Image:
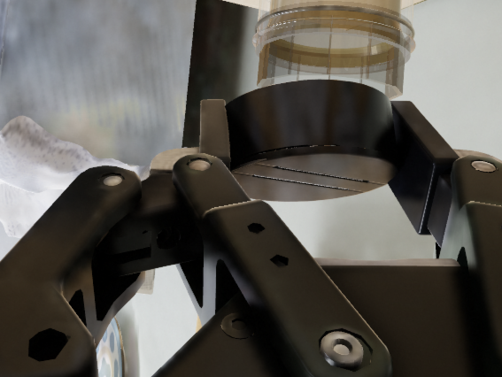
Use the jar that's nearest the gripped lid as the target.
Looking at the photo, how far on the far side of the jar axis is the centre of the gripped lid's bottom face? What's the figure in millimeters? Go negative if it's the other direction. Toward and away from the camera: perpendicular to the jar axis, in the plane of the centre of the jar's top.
-9.0
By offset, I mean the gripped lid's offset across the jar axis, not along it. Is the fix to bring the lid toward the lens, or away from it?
Away from the lens, 9.0 mm.
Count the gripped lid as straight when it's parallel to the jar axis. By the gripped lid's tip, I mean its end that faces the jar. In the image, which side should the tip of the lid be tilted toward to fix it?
Right
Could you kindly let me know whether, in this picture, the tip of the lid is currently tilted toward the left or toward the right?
The tip is tilted toward the left.
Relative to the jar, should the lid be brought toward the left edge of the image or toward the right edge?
It should be brought toward the right edge.
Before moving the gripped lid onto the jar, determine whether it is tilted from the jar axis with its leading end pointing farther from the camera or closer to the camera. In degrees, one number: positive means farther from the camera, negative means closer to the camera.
13
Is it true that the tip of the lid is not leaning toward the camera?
Yes
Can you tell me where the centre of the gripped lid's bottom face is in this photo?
(301, 116)
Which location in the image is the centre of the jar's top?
(327, 90)
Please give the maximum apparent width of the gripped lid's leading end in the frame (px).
174 px
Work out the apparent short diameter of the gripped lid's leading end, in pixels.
64 px
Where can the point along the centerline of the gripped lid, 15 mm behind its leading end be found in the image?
(306, 165)
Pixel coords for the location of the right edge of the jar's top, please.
(401, 95)
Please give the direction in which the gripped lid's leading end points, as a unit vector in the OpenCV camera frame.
[-0.01, -0.93, 0.36]
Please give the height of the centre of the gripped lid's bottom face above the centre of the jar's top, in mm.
10.1 mm
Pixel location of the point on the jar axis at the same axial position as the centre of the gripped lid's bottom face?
(324, 122)
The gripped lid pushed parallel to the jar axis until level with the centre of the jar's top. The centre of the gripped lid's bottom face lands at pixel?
(304, 83)
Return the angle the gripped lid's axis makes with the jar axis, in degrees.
16°
